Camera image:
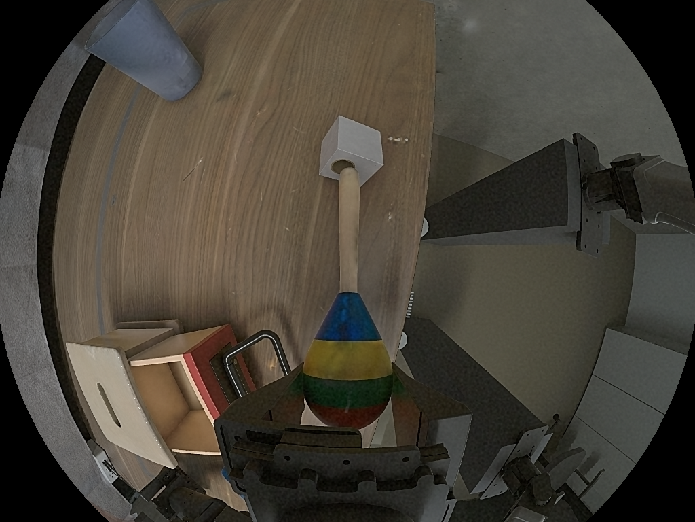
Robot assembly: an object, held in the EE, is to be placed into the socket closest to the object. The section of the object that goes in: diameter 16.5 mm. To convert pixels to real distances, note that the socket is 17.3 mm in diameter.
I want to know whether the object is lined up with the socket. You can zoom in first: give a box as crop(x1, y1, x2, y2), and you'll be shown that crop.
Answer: crop(320, 140, 420, 240)
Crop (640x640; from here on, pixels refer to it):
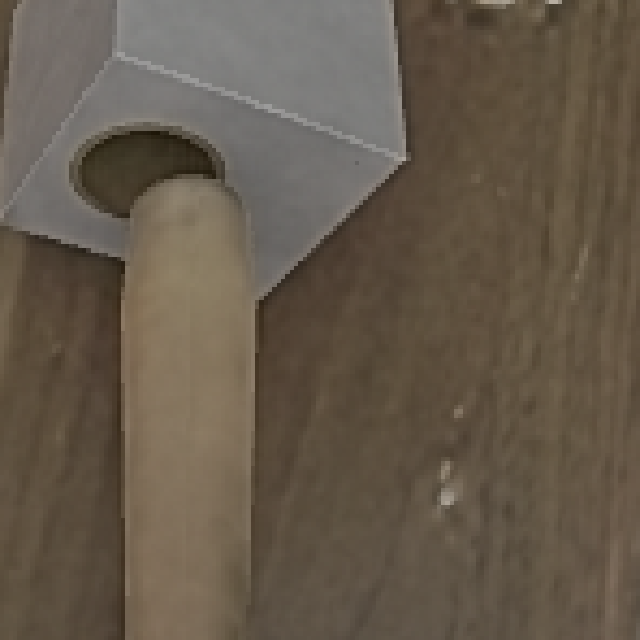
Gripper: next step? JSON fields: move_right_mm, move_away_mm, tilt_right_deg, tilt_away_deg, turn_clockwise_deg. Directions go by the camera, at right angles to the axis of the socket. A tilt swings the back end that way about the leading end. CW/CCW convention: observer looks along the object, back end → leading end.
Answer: {"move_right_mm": -5.6, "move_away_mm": -3.5, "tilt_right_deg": 0, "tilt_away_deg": -1, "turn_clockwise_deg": 0}
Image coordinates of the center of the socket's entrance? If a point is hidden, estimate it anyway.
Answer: (147, 173)
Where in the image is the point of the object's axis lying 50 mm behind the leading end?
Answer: (187, 550)
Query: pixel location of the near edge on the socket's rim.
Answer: (146, 130)
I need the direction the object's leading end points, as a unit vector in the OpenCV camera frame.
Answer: [0.01, -0.96, 0.28]
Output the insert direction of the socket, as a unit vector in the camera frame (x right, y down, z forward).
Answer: [0.00, -0.96, 0.29]
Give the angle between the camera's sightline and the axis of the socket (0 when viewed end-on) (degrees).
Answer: 51 degrees
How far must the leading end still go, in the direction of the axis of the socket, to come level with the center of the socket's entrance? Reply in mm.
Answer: 1 mm
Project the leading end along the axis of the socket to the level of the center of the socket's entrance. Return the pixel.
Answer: (190, 190)
